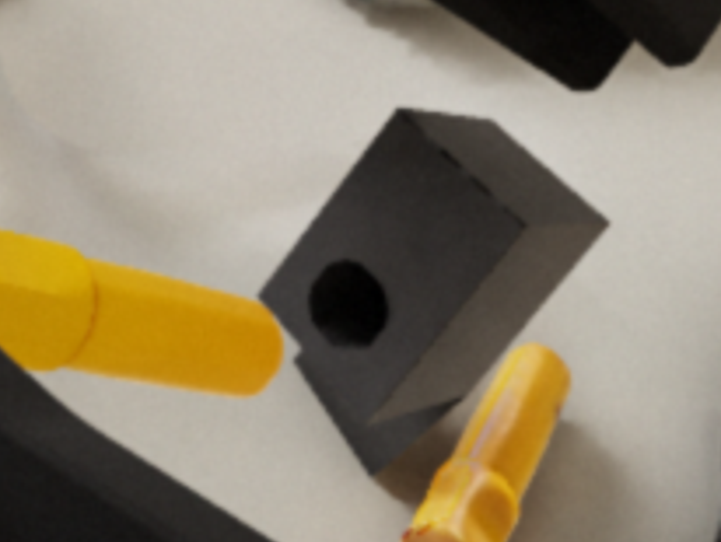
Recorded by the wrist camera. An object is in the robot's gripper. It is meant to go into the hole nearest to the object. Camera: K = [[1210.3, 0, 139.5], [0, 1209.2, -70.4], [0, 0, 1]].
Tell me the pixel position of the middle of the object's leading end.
(257, 351)
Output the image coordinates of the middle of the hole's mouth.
(347, 305)
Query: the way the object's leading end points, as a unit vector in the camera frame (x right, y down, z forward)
[0.74, 0.35, 0.57]
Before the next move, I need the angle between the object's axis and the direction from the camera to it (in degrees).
44 degrees
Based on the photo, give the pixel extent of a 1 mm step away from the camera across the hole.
6.1
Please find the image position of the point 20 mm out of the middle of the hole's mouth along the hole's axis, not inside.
(271, 315)
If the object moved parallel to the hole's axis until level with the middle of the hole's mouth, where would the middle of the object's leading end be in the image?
(378, 330)
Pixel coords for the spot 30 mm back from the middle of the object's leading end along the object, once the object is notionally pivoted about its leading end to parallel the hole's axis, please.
(94, 379)
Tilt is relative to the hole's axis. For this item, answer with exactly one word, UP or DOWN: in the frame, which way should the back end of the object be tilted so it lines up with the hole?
DOWN
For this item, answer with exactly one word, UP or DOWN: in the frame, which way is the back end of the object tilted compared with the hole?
UP
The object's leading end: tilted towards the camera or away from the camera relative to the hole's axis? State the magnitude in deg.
towards, 8 degrees
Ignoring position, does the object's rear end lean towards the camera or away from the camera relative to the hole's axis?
away
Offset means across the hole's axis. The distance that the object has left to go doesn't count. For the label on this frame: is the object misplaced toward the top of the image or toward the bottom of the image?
Bottom
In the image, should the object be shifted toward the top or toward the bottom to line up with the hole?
Toward the top
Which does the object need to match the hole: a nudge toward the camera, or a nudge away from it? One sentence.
It needs a nudge away from the camera.
